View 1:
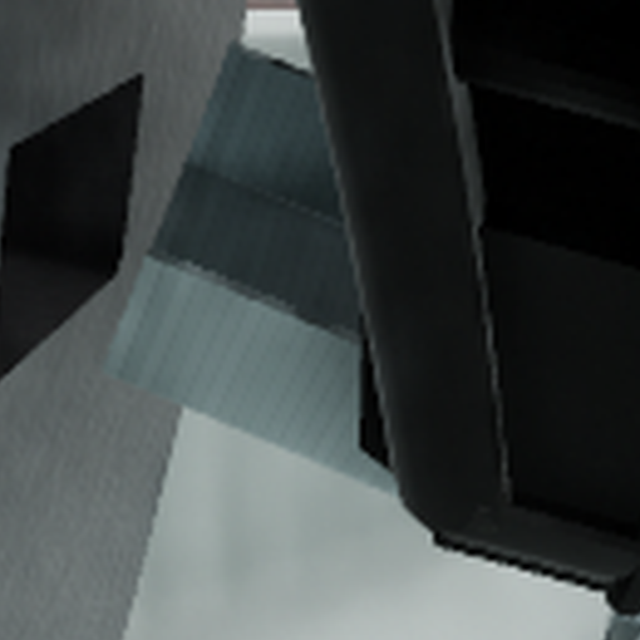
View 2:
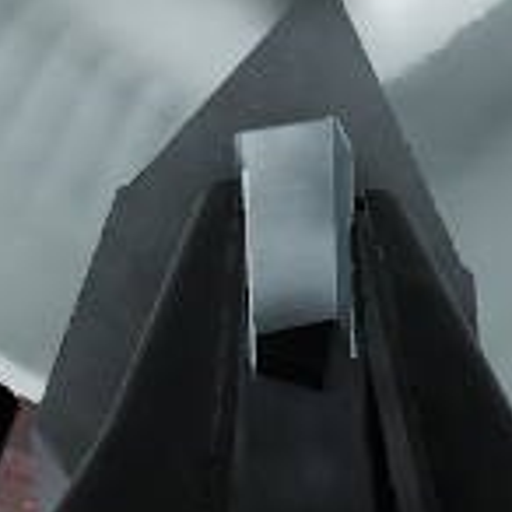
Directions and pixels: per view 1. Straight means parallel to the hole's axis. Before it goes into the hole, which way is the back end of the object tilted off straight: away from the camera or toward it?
The back end is tilted 12.9° away from the camera.

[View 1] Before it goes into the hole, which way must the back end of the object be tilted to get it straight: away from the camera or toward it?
The back end must be tilted 12.9° toward the camera.

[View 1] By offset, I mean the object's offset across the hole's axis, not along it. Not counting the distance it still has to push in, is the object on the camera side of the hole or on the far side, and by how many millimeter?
On the camera side, 3.4 mm.

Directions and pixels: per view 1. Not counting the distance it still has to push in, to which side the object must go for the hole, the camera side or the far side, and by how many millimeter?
To the far side, 3.4 mm.

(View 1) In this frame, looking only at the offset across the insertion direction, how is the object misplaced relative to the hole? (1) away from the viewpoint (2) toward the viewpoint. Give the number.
2

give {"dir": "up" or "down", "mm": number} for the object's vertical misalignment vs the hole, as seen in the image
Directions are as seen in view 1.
{"dir": "up", "mm": 1.3}

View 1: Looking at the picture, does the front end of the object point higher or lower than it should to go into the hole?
higher

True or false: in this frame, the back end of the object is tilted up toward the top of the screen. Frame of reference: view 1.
False

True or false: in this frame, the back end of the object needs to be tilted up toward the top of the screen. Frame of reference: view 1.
True
